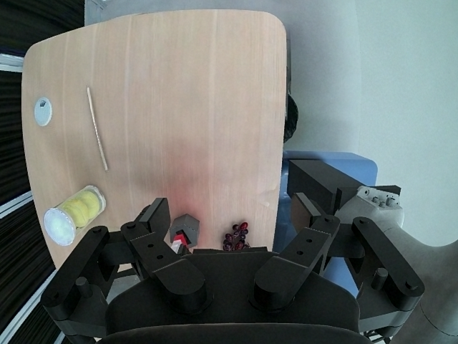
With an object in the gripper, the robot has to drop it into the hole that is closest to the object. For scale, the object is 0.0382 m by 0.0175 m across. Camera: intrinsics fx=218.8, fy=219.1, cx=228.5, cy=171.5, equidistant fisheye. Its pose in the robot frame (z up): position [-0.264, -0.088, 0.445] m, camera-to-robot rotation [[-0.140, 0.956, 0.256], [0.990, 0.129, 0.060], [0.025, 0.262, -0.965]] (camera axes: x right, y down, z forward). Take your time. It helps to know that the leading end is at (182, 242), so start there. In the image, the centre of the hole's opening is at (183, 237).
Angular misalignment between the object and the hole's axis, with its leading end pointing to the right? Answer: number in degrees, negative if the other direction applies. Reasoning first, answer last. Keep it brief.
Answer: Leading end at (182, 242)
10 mm back along its center line: (181, 245)
If it were straight, that would be at (181, 245)
The difference has a component of 0.2 px to the left
At about 0.49 px/mm, that's 0.2 / 0.49 = 0.4 mm
Its tail end leans asin(0.4 / 10) = 2° that way, so its leading end points to the right
Final answer: 2

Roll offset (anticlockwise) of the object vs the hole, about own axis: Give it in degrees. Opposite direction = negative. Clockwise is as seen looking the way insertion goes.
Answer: -8

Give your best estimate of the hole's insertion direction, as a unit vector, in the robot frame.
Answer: [0.00, 0.00, -1.00]

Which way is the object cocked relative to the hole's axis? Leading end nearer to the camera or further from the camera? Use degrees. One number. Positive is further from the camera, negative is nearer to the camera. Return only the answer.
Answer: 3

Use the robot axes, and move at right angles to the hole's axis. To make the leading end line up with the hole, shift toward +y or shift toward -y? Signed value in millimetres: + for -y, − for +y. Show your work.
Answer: Move to the right ≈ -0.4 mm, along [0.19, 0.98, 0.00]
Move further from the camera ≈ -2.9 mm, along [0.98, -0.19, 0.00]
y: -0.4 × 0.98 + -2.9 × -0.19 = 0.2 mm
Final answer: -0.2

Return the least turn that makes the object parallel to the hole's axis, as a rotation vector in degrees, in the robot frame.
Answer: [-2, 4, 0]

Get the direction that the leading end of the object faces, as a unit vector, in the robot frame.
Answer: [0.06, 0.04, -1.00]

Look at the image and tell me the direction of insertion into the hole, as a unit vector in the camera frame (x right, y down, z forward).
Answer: [-0.02, -0.26, 0.96]

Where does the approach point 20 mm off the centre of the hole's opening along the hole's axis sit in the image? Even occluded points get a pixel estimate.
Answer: (182, 242)

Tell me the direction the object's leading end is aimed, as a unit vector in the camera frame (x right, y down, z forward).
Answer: [0.00, -0.20, 0.98]

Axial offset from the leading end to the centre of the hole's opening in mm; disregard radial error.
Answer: Can't tell exactly from this far: about 0 to 34 mm. A closer look would help.

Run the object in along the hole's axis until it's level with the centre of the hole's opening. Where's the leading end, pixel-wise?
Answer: (183, 238)
